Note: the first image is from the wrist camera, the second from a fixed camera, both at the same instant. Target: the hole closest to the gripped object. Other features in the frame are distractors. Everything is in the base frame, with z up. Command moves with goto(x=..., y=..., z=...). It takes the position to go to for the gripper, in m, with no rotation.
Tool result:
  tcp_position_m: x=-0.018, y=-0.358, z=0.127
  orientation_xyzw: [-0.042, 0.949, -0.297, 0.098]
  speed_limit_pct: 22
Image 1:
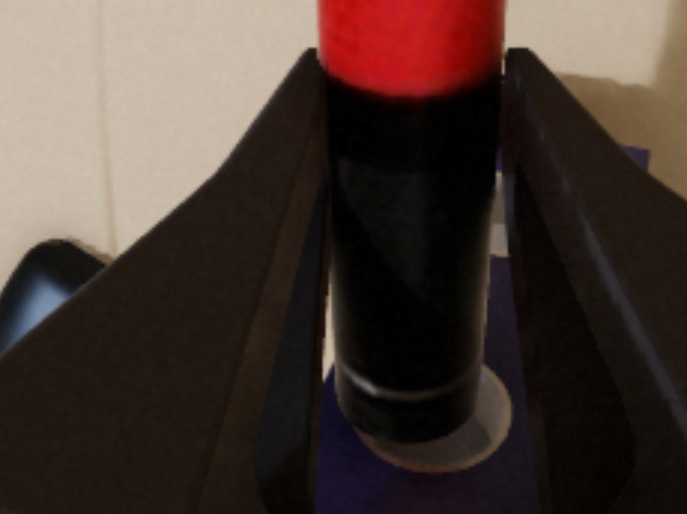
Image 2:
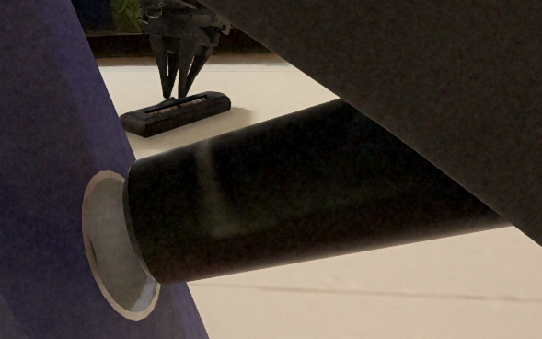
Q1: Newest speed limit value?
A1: 22%
